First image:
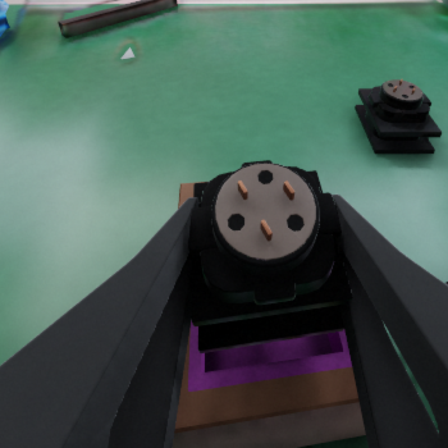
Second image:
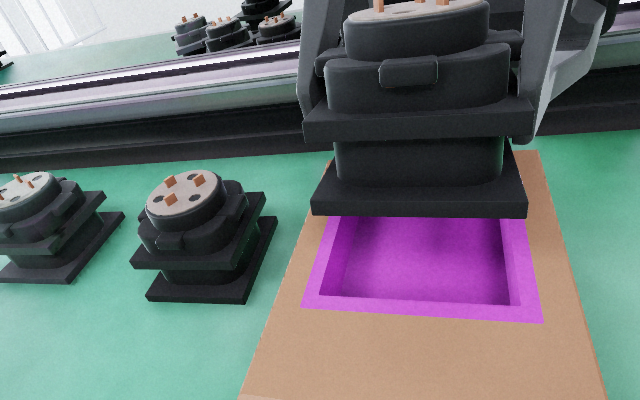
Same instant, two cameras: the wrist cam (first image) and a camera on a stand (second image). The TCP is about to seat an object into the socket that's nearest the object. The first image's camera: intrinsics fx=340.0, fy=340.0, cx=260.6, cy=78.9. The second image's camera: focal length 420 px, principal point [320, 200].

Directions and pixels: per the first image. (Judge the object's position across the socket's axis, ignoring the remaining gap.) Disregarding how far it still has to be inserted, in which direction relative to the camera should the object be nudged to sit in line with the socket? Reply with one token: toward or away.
away
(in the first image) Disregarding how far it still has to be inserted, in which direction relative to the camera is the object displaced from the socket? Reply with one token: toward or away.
toward
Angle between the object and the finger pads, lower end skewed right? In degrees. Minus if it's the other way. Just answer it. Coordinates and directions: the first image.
-1.1
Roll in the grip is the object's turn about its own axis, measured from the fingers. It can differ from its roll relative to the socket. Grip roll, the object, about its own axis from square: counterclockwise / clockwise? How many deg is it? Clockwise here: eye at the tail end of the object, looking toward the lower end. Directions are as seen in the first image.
Counterclockwise, 6.4°
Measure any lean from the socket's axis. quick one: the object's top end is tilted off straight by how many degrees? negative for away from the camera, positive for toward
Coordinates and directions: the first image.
+10.4°
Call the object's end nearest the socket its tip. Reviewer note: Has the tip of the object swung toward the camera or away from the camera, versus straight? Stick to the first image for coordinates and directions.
The tip has swung 10.4° away from the camera.
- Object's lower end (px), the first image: [262, 259]
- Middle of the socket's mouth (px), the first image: [264, 282]
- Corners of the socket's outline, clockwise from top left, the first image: [203, 230], [307, 220], [343, 351], [201, 372]
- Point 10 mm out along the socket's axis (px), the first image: [264, 267]
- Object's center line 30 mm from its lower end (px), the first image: [265, 216]
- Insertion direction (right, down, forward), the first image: [-0.03, 0.85, 0.53]
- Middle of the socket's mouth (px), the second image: [418, 228]
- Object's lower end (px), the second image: [418, 169]
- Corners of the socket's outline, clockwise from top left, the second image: [352, 177], [501, 172], [521, 306], [318, 295]
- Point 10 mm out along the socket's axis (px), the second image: [415, 198]
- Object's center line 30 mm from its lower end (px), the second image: [414, 37]
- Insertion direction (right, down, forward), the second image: [0.21, 0.77, 0.60]
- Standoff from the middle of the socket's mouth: 17.4 mm
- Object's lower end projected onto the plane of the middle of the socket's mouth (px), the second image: [423, 223]
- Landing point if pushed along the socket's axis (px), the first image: [261, 287]
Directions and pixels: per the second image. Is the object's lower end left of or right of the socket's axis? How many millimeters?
Right, 1.3 mm
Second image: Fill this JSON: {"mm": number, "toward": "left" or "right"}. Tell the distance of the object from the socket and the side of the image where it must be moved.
{"mm": 1.3, "toward": "left"}
